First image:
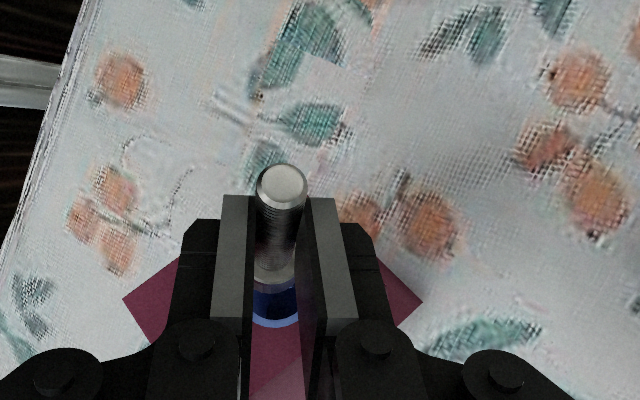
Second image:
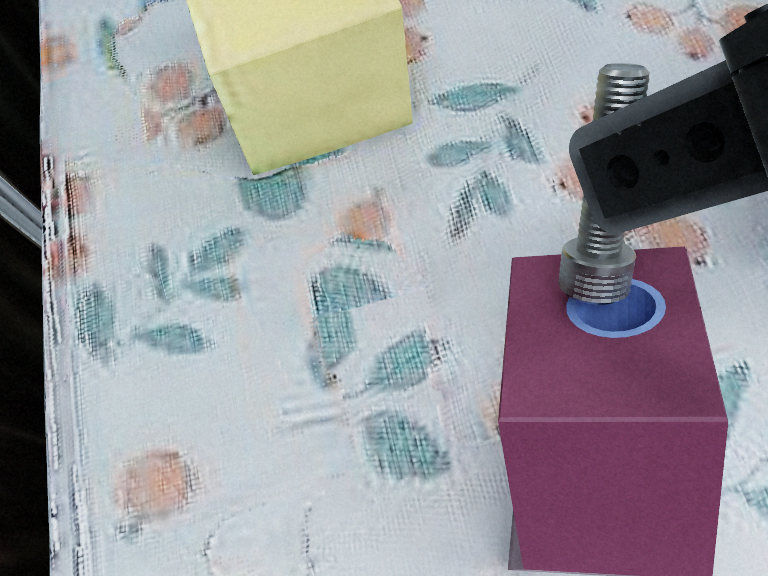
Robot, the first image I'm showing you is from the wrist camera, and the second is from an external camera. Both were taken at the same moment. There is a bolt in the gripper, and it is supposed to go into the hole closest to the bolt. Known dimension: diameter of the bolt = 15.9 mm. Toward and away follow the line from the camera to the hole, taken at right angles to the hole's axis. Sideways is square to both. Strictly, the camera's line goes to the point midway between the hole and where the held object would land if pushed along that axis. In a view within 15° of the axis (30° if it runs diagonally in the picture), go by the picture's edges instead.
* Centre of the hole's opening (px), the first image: [276, 286]
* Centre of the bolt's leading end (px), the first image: [270, 264]
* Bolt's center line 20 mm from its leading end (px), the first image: [274, 238]
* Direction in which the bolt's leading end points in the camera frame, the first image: [-0.12, 0.40, 0.91]
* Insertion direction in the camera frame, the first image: [0.12, 0.42, 0.90]
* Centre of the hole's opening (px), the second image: [614, 306]
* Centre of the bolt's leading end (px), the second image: [593, 289]
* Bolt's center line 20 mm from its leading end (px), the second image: [604, 207]
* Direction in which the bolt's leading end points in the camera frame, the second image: [0.02, 0.88, 0.48]
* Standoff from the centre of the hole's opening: 3.5 mm
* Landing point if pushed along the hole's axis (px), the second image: [593, 301]
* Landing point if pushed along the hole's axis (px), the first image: [273, 268]
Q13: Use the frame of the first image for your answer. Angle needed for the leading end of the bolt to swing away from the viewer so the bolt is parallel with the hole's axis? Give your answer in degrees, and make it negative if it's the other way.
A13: -8
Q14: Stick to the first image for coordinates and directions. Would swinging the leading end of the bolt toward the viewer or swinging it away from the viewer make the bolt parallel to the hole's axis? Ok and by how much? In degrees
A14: Toward, 8 degrees
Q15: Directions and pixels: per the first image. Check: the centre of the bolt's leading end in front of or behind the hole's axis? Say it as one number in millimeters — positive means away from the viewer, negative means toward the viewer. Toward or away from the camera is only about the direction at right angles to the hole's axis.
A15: 4.7
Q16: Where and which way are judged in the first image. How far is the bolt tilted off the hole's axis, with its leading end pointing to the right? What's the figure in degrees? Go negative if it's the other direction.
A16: -11
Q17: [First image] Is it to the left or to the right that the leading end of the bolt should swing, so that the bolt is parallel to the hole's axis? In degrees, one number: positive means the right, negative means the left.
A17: 11
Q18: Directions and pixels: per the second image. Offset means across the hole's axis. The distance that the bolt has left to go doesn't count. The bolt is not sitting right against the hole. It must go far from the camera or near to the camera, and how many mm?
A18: Near to the camera, by 2.0 mm.
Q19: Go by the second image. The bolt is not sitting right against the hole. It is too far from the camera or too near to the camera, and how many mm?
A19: Too far from the camera, by 2.0 mm.
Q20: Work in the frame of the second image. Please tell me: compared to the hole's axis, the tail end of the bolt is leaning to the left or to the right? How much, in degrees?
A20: Right, 9 degrees
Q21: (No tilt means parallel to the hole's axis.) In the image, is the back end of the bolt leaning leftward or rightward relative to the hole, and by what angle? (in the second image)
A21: Rightward, 9°
